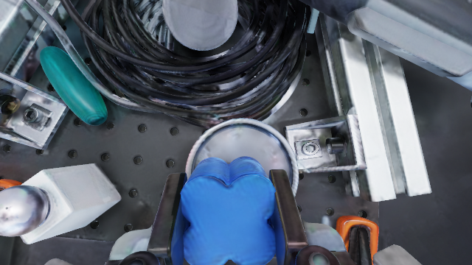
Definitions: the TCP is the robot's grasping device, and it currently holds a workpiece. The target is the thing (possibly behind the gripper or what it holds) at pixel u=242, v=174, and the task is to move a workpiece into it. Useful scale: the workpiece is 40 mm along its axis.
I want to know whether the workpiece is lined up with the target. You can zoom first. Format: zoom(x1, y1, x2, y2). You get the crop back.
zoom(90, 45, 310, 265)
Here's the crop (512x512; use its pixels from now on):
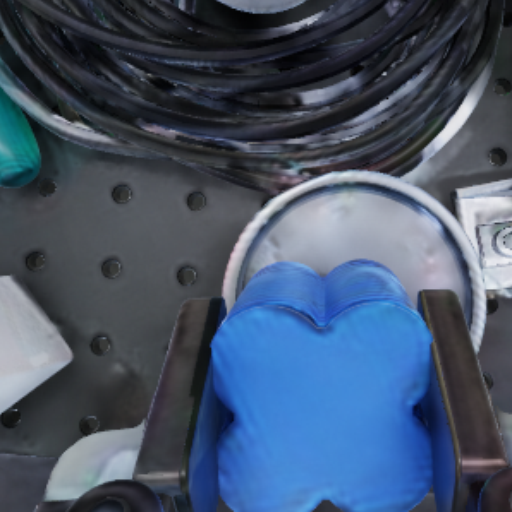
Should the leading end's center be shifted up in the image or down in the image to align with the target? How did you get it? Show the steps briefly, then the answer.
Leading end at [324, 339], target at [354, 300]
Gap along the axis ≈ 7.9 mm
Pushed straight in, it lands at [324, 335]
Its miss has a component of 34.8 px down in the image
Scale that way ≈ 4.18 px/mm
Offset = 34.8 / 4.18 = 8.3 mm
=> Up
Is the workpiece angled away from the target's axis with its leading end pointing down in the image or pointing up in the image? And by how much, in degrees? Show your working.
Leading end at [324, 339]
30 mm back along its center line: [324, 390]
If it were straight, that would be at [324, 359]
The difference has a component of 30.9 px down in the image
At about 5.76 px/mm, that's 30.9 / 5.76 = 5.4 mm
Its tail end leans asin(5.4 / 30) = 10° that way, so its leading end points up in the image
=> 10 degrees up
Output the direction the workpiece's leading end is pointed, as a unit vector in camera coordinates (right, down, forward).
[-0.02, -0.07, 1.00]
